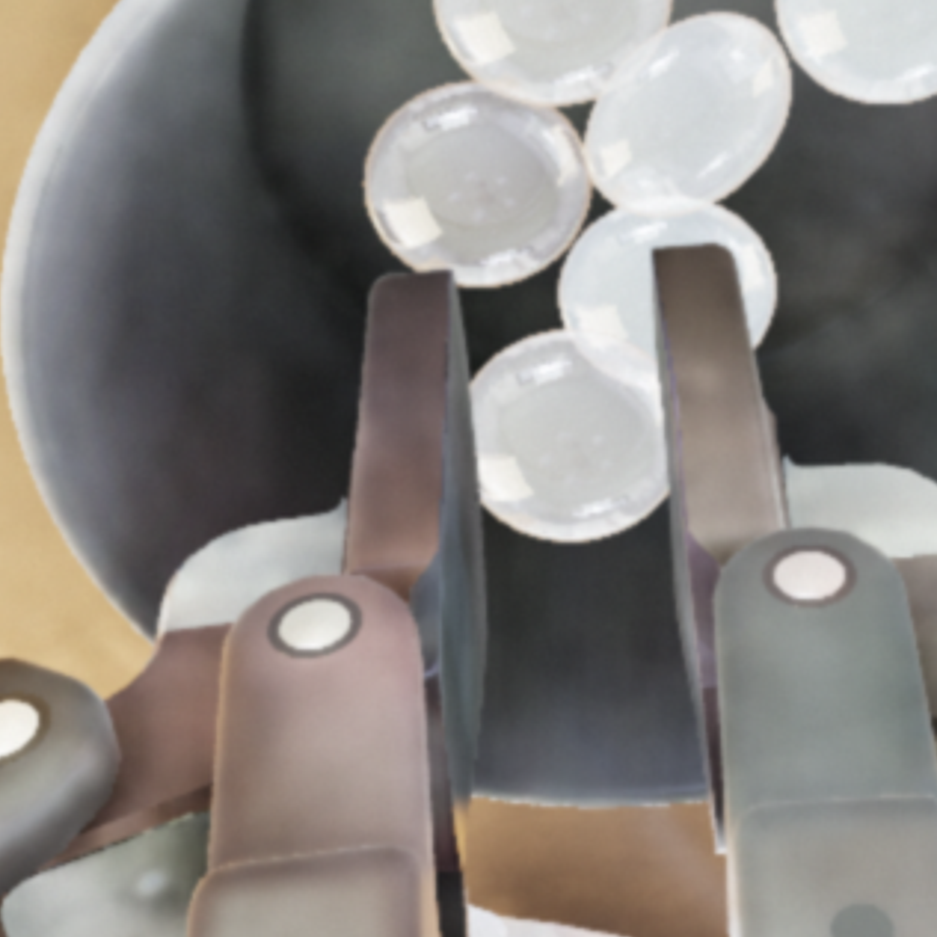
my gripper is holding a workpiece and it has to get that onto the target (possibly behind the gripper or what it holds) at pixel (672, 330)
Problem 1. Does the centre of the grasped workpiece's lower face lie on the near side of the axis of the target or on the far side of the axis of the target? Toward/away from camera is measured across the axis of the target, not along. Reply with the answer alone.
Far side
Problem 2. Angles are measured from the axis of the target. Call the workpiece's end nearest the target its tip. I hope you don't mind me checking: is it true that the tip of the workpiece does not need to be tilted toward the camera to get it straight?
No
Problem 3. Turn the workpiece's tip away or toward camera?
toward
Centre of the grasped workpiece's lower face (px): (571, 415)
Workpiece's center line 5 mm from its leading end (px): (572, 446)
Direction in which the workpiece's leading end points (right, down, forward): [-0.07, -0.43, 0.90]
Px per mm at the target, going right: 11.6
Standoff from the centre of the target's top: 6.5 mm
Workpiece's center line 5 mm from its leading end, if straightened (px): (573, 452)
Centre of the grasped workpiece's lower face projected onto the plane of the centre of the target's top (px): (568, 369)
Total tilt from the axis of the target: 7°
